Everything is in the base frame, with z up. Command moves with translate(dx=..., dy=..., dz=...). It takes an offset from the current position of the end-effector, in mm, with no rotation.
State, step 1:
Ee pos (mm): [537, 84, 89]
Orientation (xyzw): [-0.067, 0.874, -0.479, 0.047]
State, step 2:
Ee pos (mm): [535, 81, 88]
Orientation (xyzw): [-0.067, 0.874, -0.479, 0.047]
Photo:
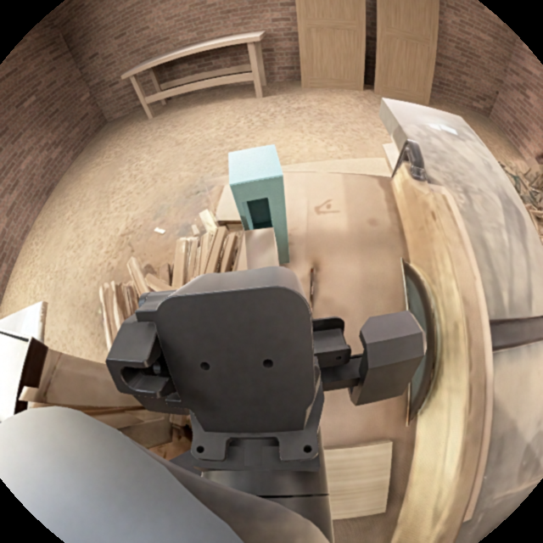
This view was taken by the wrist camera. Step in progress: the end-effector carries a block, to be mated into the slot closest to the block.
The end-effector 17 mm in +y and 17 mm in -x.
translate(dx=-17, dy=17, dz=0)
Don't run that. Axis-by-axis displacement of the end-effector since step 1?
[-2, -3, -1]
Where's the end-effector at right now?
[535, 81, 88]
